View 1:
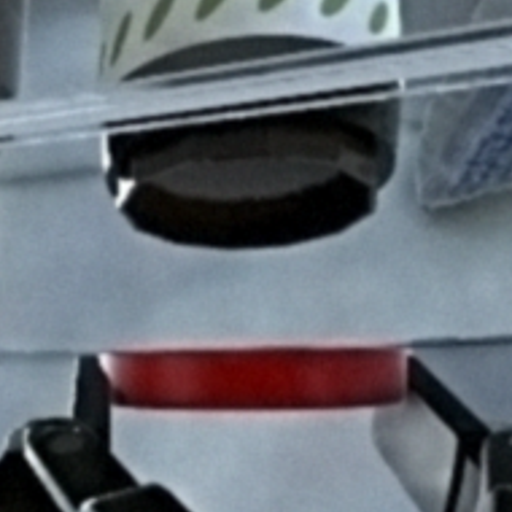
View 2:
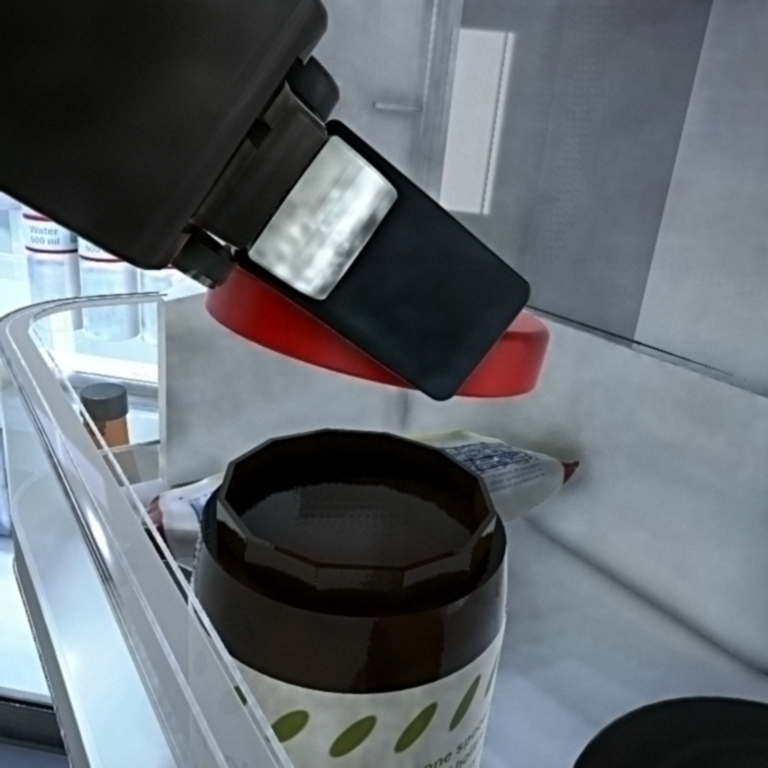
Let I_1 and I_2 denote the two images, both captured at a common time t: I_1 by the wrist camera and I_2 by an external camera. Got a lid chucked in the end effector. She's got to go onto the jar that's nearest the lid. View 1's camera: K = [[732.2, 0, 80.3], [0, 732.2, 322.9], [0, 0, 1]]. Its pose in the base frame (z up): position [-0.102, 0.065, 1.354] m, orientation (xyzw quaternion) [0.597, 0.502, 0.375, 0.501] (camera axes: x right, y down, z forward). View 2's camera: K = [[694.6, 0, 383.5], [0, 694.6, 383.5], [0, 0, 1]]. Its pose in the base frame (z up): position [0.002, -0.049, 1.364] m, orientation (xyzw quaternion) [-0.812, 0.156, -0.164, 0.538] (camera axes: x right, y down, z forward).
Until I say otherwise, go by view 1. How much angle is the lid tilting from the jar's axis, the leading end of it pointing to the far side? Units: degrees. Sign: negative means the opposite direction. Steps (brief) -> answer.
If it were straight, the lid would be seen about 79° from end-on
It's seen about 89° from end-on
Its back end leans 89 - 79 = 10° to the far side, so its leading end points to the near side
=> -10
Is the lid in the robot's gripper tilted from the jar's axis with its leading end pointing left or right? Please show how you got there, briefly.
Leading end at (245, 351)
10 mm back along its center line: (247, 397)
If it were straight, that would be at (245, 397)
The difference has a component of 1.7 px right
At about 4.75 px/mm, that's 1.7 / 4.75 = 0.4 mm
Its back end leans asin(0.4 / 10) = 2° that way, so its leading end points left
=> left
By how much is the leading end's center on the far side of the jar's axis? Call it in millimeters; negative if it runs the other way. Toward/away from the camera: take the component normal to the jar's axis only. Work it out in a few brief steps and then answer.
View 1: leading end at (245, 351), jar at (244, 210)
View 2: leading end at (373, 338), jar at (358, 486)
Let g be the gap along the axis, d the offset away from view 1's camera, and s the offset to the right in view 1
s ≈ 0.6 mm
In view 1 it looks 30.3 mm out along the axis: 0.93 g + 0.37 d = 30.3
In view 2 it looks 0.0 mm across the axis (right is positive): 0.9 d - 0.44 s = 0.0
Solving: g = 32.5 mm, d = 0.3 mm
=> +0.3
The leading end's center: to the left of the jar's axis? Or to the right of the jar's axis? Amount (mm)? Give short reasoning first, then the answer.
Leading end at (245, 351), jar at (244, 210)
Gap along the axis ≈ 32.4 mm
Pushed straight on, it lands at (246, 211)
Its miss has a component of 2.5 px right
Scale that way ≈ 4.51 px/mm
Offset = 2.5 / 4.51 = 0.6 mm
=> right, 0.6 mm
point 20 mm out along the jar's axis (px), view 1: (243, 295)
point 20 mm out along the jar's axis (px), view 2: (367, 398)
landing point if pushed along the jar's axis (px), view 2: (358, 485)
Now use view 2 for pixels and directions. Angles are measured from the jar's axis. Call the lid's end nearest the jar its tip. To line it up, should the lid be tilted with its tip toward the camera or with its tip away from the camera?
Tilt it 6° with its tip away from the camera.
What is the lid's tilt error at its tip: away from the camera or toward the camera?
The tip is off by 6° toward the camera.
